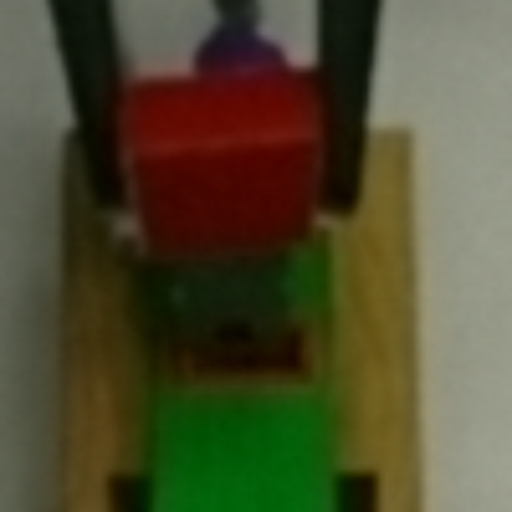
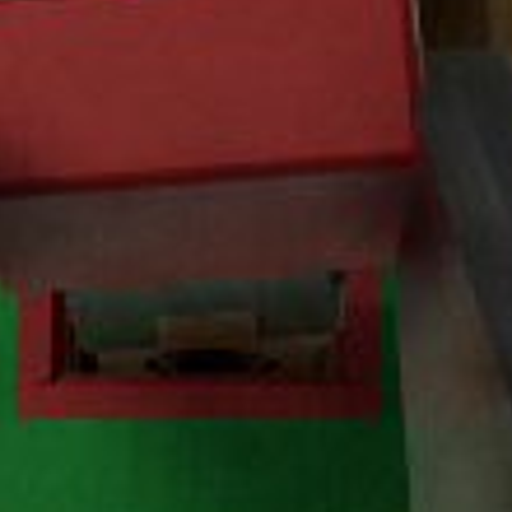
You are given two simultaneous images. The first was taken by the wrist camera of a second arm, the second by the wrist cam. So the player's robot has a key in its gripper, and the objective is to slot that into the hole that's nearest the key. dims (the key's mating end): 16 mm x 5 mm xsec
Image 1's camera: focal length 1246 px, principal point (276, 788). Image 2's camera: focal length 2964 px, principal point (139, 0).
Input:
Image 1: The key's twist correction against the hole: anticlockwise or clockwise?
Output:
The twist correction is clockwise.
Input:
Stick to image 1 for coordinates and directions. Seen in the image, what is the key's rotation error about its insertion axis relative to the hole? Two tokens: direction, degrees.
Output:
anticlockwise 5
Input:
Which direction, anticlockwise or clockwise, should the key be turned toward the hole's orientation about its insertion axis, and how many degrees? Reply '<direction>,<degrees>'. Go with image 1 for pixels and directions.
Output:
clockwise,5
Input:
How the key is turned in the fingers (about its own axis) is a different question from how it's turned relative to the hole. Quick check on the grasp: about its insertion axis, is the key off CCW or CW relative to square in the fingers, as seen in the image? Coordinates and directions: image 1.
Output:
CCW
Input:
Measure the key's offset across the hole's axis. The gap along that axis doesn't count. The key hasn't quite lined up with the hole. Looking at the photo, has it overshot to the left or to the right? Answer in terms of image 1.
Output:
It has overshot to the left.
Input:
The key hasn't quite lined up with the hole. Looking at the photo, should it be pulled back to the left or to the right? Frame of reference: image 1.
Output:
It should be pulled back to the right.
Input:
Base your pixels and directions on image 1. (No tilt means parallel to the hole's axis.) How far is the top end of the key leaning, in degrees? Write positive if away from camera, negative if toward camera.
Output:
+2°
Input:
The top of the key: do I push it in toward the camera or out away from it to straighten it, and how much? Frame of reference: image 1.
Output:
In toward the camera, 2 degrees
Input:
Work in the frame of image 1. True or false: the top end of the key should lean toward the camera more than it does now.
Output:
True
